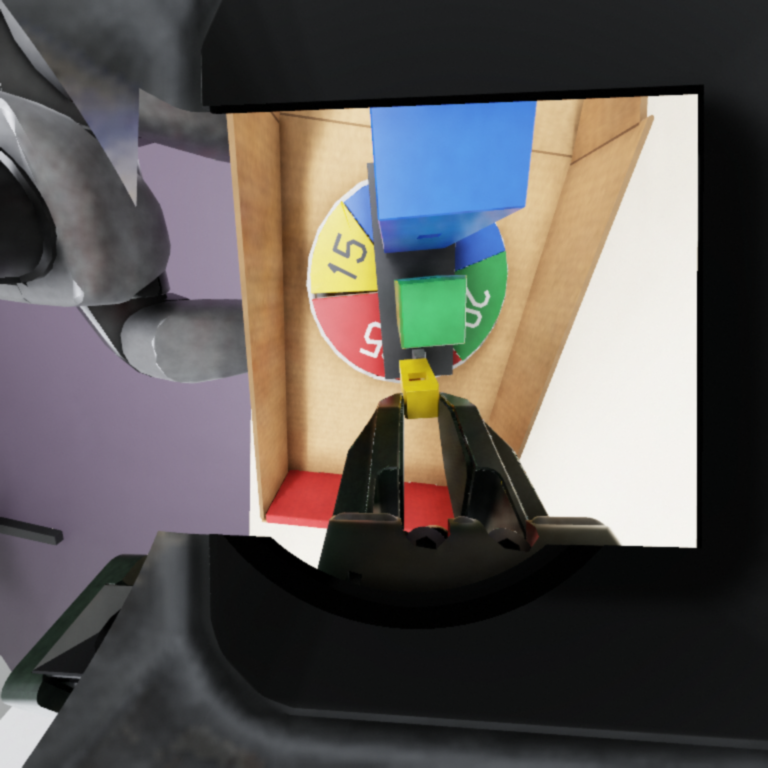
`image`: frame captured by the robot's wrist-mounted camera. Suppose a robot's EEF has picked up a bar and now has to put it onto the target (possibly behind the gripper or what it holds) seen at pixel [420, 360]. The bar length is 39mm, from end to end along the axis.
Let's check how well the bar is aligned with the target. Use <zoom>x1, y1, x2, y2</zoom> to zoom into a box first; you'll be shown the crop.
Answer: <zoom>360, 320, 460, 420</zoom>
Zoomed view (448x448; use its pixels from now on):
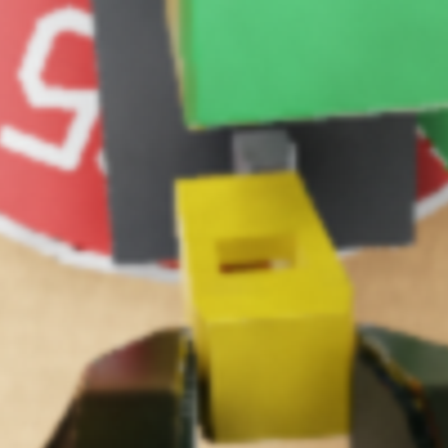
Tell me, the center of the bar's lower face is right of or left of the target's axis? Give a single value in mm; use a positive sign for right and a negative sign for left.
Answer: -5.3
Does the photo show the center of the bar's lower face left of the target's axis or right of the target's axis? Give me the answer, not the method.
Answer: Left
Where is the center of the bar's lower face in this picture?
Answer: [238, 232]
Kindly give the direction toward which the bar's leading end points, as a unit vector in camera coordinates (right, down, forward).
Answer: [0.01, -0.37, 0.93]
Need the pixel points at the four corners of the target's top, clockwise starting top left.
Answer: [245, 161], [294, 157], [295, 204], [246, 207]
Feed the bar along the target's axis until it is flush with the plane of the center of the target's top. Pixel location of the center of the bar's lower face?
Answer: [235, 222]
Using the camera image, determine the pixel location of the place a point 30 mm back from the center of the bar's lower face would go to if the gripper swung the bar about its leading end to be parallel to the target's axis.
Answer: [265, 341]
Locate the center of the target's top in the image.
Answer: [270, 182]
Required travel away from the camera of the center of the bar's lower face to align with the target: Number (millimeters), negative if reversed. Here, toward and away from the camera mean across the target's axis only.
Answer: -3.5
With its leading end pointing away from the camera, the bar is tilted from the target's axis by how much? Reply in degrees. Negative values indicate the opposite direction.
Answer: 0
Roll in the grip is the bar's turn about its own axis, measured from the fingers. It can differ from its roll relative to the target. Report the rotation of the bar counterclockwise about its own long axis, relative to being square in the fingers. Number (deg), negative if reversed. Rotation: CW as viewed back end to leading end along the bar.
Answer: +2
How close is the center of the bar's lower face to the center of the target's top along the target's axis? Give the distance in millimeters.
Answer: 3.4 mm
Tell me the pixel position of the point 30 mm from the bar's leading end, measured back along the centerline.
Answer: [267, 338]
